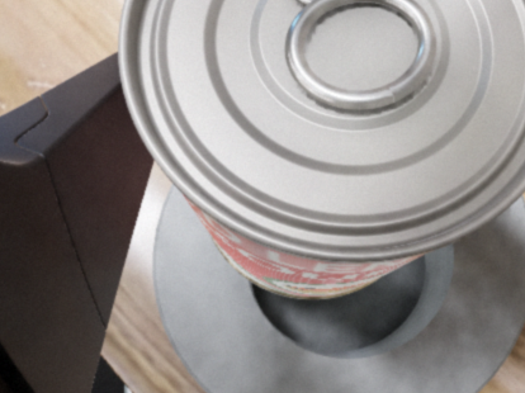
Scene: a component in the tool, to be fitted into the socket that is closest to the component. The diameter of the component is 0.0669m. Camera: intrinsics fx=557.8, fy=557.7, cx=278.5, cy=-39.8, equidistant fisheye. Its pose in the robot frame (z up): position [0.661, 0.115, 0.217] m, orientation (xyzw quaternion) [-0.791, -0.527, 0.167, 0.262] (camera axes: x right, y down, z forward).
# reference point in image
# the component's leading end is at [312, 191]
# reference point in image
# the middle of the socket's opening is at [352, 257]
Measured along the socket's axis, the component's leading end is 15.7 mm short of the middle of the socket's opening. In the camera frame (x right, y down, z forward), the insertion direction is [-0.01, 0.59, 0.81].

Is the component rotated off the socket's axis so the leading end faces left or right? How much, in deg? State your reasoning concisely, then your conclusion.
Leading end at [312, 191]
50 mm back along its center line: [326, 138]
If it were straight, that would be at [328, 142]
The difference has a component of 1.7 px left
At about 4.51 px/mm, that's 1.7 / 4.51 = 0.4 mm
Its rear end leans asin(0.4 / 50) = 0° that way
Final answer: 0 deg
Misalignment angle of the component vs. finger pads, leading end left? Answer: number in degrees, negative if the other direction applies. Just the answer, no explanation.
1
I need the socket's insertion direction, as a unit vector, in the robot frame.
[0.00, 0.00, -1.00]
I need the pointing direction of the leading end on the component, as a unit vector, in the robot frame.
[0.02, 0.00, -1.00]
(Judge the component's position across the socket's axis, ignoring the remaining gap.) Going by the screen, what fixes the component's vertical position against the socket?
Bring it lower
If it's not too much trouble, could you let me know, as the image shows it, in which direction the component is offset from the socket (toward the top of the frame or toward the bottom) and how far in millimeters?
Toward the top of the frame, 19.4 mm
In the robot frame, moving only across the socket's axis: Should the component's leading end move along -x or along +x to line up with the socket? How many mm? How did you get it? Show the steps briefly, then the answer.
Move right ≈ 13.4 mm, along [0.39, 0.92, 0.00]
Move down in the image ≈ 19.4 mm, along [0.92, -0.39, 0.00]
x: 13.4 × 0.39 + 19.4 × 0.92 = 23.1 mm
Final answer: 23.1 mm +x
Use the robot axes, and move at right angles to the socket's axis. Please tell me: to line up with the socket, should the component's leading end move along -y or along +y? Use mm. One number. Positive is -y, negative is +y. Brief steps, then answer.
Move right ≈ 13.4 mm, along [0.39, 0.92, 0.00]
Move down in the image ≈ 19.4 mm, along [0.92, -0.39, 0.00]
y: 13.4 × 0.92 + 19.4 × -0.39 = 4.8 mm
Final answer: -4.8
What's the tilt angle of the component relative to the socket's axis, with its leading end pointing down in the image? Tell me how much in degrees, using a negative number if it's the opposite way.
1
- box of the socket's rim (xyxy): [246, 160, 453, 358]
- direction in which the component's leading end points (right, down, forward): [0.00, 0.61, 0.80]
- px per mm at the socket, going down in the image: 3.0
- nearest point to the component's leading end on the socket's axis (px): [359, 252]
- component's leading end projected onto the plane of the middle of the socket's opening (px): [309, 201]
